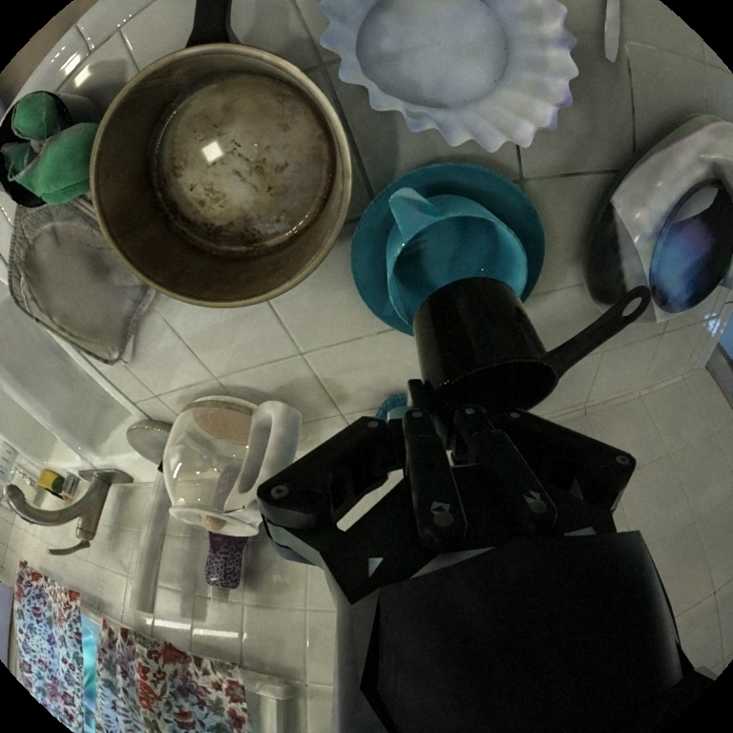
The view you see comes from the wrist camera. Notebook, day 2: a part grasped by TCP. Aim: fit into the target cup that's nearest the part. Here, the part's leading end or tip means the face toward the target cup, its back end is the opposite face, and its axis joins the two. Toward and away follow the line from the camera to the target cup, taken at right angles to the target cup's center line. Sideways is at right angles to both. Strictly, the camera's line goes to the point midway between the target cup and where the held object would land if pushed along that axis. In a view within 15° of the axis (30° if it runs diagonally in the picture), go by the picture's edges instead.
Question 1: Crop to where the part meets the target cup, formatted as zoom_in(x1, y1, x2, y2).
zoom_in(310, 160, 620, 470)
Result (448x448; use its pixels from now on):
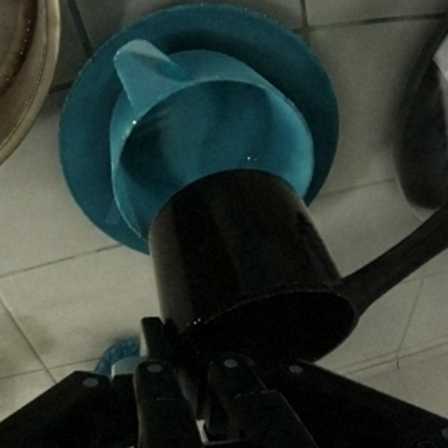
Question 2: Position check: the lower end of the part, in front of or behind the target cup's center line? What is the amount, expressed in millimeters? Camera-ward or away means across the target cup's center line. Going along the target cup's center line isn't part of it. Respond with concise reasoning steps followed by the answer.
Leading end at (225, 224), target cup at (218, 177)
Gap along the axis ≈ 14.3 mm
Pushed straight in, it lands at (217, 205)
Its miss has a component of 25.7 px away from the viewer
Scale that way ≈ 1.76 px/mm
Offset = 25.7 / 1.76 = 14.6 mm
Answer: behind, 14.6 mm
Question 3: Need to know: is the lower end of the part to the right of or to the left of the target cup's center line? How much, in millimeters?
left, 5.8 mm
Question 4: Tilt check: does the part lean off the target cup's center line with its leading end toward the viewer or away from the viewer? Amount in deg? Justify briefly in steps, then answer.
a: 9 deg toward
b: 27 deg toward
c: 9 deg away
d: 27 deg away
If it were straight, the part would be seen about 42° from end-on
It's seen about 51° from end-on
Its back end leans 51 - 42 = 9° away from the viewer, so its leading end points toward the viewer
Answer: a
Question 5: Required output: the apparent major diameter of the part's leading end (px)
153 px
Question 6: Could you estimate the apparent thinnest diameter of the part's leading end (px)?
99 px
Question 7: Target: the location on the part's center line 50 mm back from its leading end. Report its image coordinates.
(257, 322)
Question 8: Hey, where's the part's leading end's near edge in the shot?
(201, 174)
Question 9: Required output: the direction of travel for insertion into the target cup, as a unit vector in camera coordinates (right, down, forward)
[-0.03, -0.73, 0.68]
